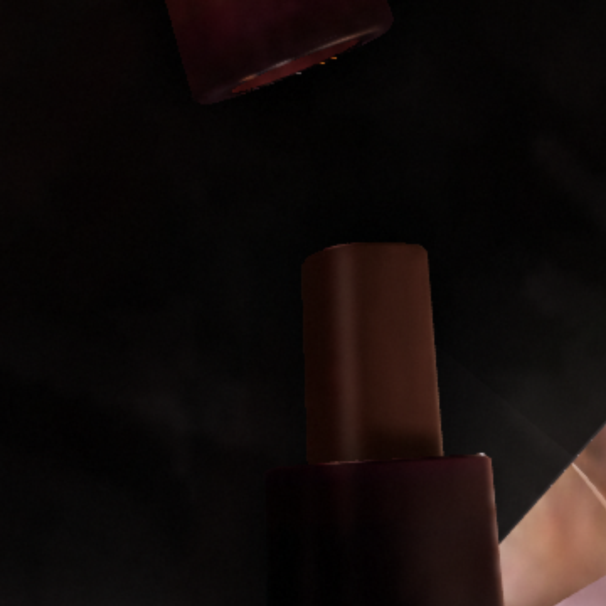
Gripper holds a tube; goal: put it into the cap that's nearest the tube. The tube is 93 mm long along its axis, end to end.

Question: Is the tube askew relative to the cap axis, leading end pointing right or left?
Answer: right
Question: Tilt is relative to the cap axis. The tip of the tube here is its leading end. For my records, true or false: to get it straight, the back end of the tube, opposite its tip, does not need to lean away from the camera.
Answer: False
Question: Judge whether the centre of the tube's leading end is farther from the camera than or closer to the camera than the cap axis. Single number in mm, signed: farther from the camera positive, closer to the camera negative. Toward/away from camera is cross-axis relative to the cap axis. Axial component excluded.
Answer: -3.3
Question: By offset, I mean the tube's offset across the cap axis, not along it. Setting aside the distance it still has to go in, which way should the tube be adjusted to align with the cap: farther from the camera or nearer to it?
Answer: Farther
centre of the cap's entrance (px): (294, 66)
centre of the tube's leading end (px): (363, 254)
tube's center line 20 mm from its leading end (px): (376, 469)
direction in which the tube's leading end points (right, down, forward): [-0.06, -1.00, -0.04]
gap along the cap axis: 17.5 mm
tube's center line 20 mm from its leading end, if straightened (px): (429, 450)
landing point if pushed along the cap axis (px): (298, 61)
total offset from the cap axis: 3.3 mm
